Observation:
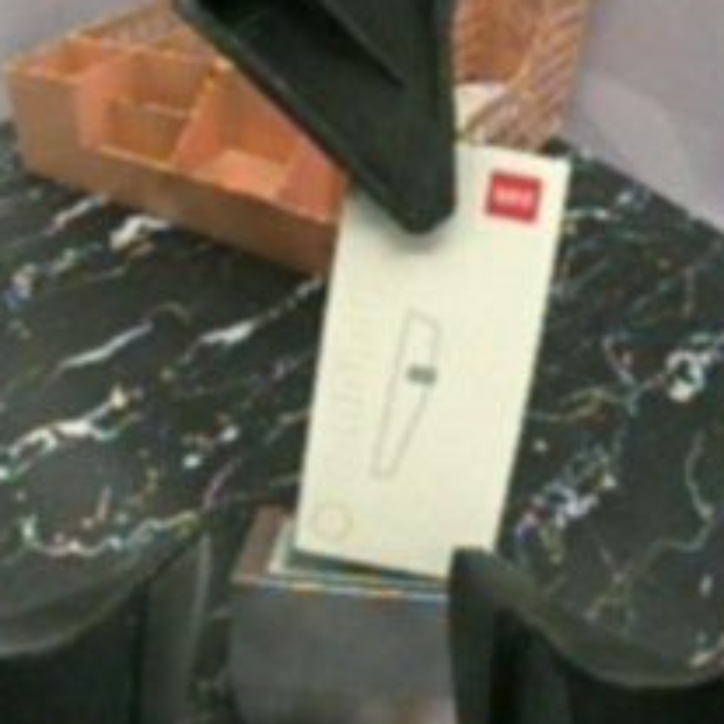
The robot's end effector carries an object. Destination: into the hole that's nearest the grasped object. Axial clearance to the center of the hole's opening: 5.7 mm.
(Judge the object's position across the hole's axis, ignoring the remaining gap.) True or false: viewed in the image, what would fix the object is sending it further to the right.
False

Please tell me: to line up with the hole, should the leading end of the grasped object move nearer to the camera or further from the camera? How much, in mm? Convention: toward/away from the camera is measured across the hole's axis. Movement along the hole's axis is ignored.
Can't tell exactly from this view: probably between 2.0 mm further and 13.0 mm further. A closer look or another angle would help.

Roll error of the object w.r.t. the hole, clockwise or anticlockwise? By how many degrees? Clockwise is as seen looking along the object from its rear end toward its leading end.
clockwise, 8 degrees

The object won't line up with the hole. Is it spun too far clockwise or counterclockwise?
It's spun 8° too far clockwise.

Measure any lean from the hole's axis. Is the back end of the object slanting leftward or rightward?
It slants rightward.

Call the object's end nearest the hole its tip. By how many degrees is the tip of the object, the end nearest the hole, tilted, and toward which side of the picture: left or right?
3° to the left

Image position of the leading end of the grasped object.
[394, 544]

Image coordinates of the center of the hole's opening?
[380, 552]

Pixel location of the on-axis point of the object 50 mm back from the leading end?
[424, 375]

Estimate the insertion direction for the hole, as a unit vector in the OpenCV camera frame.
[-0.10, 0.97, 0.24]

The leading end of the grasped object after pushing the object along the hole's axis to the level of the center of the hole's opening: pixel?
[392, 562]
